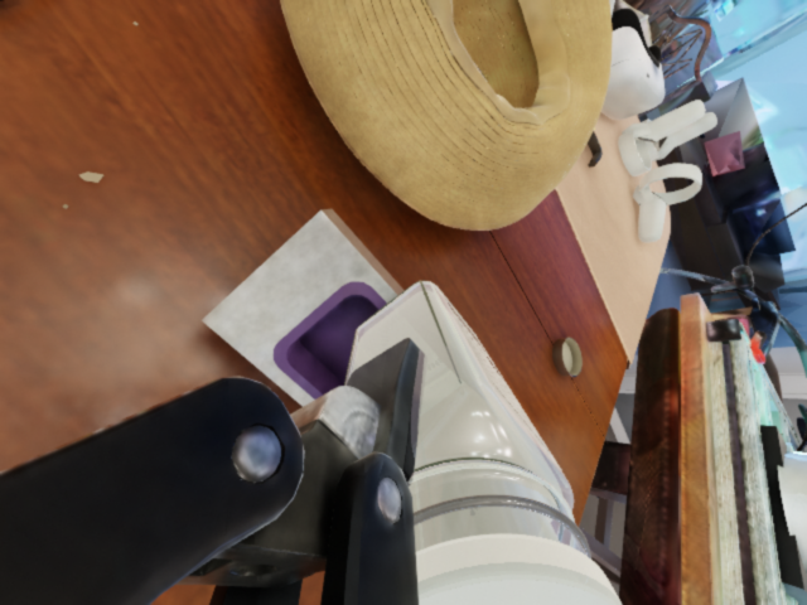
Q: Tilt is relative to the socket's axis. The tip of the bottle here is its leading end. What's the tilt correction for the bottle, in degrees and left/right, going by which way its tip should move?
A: 1.7° left
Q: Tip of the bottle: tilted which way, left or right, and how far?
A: 1.7° to the right
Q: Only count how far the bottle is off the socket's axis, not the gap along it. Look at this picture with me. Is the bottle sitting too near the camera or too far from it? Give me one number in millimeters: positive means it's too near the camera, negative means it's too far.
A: +9.5 mm
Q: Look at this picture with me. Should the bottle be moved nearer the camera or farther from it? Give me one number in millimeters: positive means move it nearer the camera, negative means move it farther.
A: -9.5 mm
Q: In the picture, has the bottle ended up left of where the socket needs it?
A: No
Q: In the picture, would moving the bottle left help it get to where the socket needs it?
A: Yes
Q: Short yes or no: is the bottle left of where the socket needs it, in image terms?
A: No
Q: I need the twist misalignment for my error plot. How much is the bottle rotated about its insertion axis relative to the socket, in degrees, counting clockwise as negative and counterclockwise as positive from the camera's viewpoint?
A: -1.9°
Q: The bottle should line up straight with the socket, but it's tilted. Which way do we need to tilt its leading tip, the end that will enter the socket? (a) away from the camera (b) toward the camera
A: a
